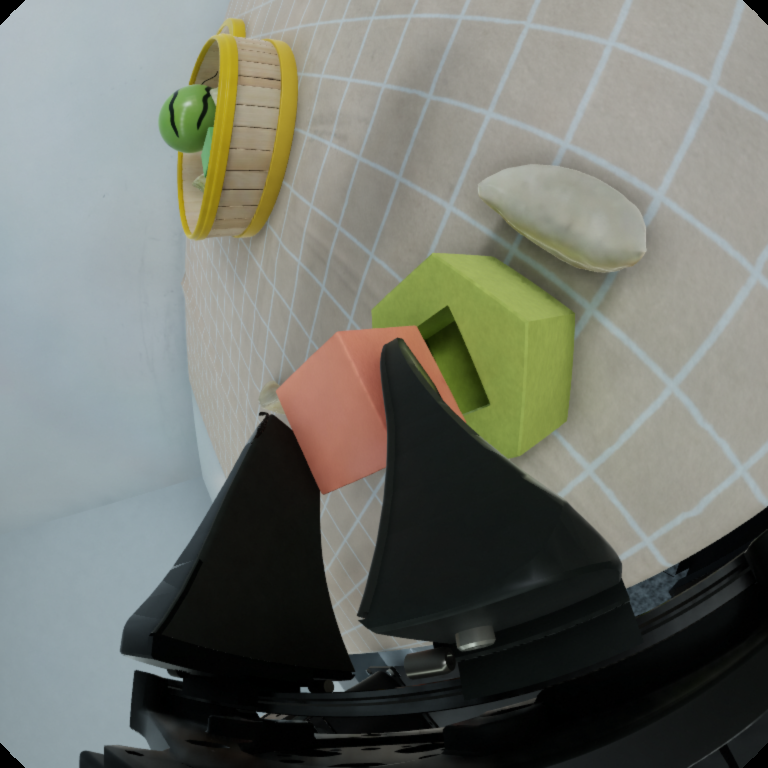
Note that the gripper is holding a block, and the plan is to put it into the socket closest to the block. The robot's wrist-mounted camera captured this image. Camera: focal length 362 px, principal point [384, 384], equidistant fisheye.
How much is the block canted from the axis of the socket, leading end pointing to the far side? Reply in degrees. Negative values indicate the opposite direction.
13
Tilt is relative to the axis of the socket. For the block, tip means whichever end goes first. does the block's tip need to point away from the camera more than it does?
no
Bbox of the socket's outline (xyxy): [390, 304, 491, 430]
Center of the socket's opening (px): [435, 372]
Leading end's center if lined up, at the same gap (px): [405, 381]
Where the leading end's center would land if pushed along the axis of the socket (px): [434, 386]
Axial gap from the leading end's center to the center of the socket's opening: 14.5 mm
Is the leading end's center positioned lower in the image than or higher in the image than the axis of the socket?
Lower
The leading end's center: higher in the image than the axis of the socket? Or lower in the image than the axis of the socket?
Lower
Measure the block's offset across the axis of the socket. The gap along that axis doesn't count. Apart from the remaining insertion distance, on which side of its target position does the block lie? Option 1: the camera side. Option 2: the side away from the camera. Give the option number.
2
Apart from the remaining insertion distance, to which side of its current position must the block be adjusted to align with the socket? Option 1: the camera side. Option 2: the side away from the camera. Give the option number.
1
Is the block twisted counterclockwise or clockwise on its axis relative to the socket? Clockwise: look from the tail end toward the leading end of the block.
Counterclockwise
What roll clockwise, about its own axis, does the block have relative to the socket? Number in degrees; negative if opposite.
-5
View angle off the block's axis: 38 degrees
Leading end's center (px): [404, 396]
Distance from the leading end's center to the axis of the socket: 5.5 mm
